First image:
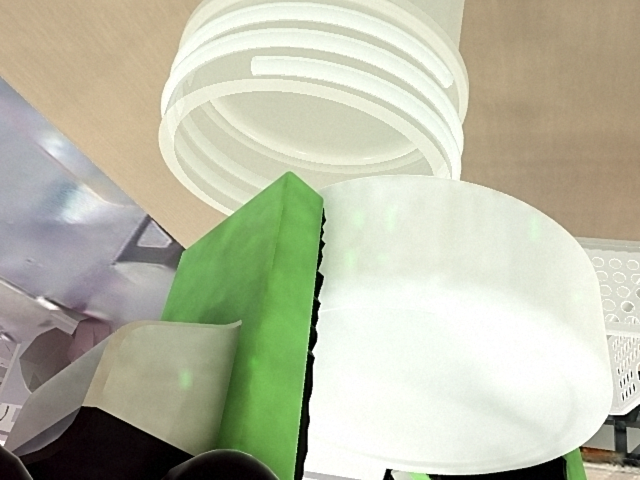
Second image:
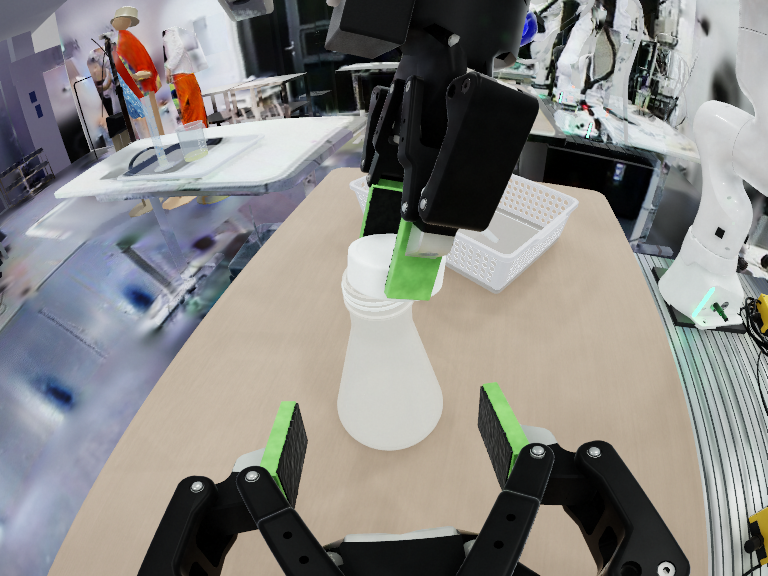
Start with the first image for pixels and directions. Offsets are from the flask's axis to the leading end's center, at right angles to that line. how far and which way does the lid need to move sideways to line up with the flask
20.4 mm left
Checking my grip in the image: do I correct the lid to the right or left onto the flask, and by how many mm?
Left, 20.4 mm
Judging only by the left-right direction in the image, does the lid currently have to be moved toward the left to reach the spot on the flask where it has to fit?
Yes
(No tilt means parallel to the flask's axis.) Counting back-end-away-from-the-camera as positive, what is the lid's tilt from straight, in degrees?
-15 degrees
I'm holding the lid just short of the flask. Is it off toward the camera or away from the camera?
It's off away from the camera.
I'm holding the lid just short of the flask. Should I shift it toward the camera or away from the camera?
I should shift it toward the camera.
